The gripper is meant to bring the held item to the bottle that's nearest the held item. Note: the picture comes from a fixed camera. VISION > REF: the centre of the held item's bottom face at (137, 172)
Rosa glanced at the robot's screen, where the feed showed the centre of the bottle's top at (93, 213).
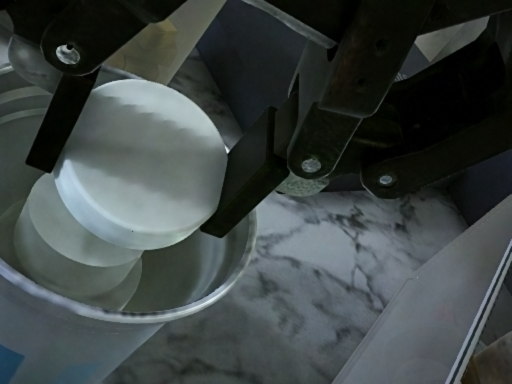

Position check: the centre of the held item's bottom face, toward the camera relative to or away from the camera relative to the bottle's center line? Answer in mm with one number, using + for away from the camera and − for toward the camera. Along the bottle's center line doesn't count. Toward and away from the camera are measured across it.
-6

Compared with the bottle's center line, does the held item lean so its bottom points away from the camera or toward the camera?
Away

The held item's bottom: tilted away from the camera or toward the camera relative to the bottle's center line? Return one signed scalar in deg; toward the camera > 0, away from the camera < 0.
-17
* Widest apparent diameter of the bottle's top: 129 px
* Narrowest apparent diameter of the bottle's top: 94 px
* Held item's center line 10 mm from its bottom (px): (149, 157)
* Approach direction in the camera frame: [-0.51, 0.61, 0.60]
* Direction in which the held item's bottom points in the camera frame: [-0.48, 0.38, 0.79]
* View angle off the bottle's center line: 42°
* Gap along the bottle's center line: 30 mm
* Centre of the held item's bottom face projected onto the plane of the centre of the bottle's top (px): (101, 232)
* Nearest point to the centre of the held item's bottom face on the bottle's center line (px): (128, 152)
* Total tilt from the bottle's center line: 17°
